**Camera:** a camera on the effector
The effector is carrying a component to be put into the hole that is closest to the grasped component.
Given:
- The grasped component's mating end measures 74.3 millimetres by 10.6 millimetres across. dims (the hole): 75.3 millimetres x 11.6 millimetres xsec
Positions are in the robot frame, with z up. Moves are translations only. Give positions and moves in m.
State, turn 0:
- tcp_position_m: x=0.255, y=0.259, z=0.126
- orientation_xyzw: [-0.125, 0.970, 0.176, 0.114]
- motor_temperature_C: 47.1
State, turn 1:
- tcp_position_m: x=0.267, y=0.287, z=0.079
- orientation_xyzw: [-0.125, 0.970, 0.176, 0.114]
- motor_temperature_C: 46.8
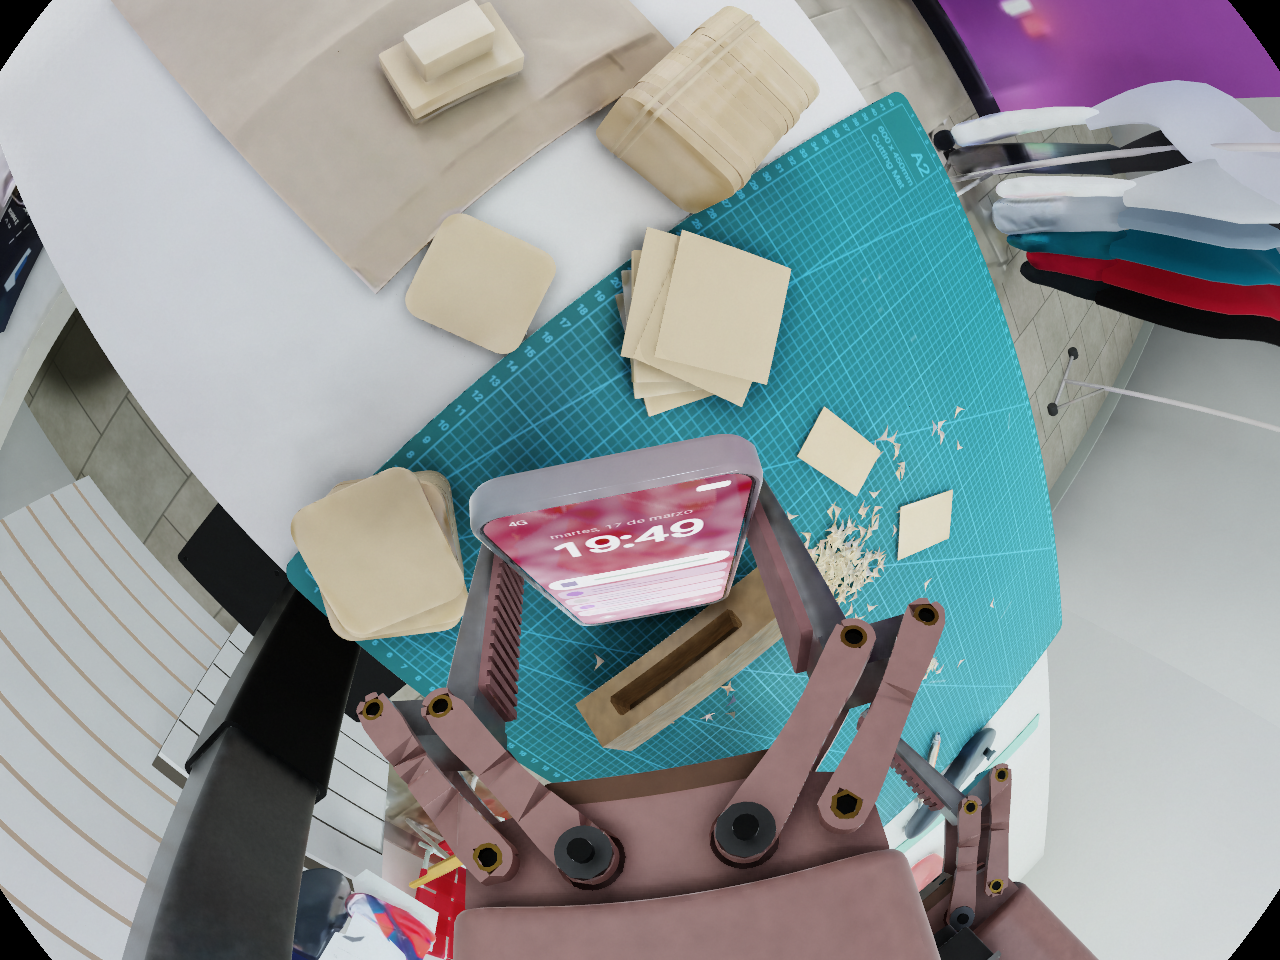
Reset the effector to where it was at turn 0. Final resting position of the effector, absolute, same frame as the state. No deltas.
x=0.255, y=0.259, z=0.126
